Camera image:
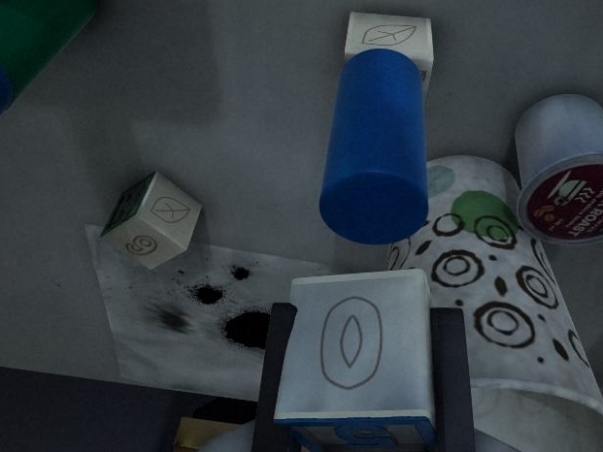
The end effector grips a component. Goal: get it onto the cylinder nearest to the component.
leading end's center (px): (369, 302)
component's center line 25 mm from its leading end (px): (366, 416)
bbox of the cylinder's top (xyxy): [318, 171, 428, 246]
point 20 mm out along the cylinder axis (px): (370, 272)
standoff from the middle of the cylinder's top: 26 mm
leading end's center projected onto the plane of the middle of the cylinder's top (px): (374, 218)
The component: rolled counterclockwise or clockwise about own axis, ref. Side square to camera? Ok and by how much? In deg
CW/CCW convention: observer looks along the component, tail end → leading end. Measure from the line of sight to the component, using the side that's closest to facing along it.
counterclockwise, 13°
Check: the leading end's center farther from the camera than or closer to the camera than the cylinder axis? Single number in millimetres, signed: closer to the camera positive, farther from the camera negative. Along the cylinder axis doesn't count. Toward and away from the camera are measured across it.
-3
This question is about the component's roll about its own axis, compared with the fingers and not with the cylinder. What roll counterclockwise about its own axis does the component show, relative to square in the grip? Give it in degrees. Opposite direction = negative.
12
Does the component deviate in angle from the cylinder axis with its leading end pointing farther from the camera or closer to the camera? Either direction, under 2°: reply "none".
closer
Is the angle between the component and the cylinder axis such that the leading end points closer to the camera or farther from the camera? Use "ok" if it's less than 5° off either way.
closer
